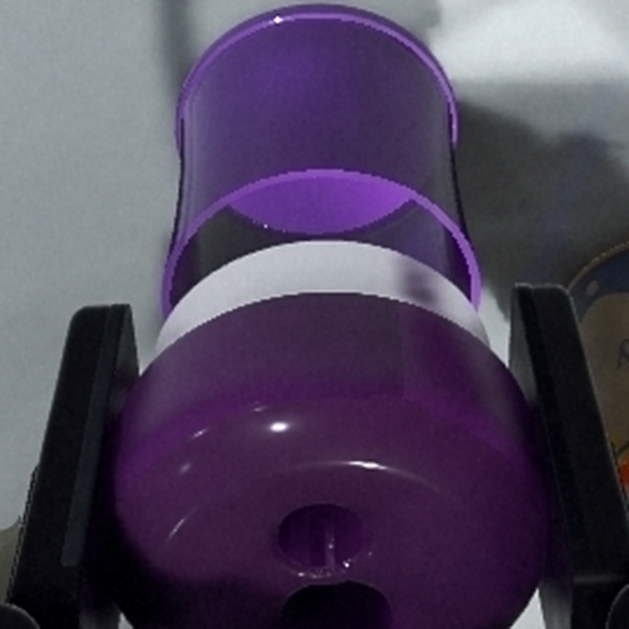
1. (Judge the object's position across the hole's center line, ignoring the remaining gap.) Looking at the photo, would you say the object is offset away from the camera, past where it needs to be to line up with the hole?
No
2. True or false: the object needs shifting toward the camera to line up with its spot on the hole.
False
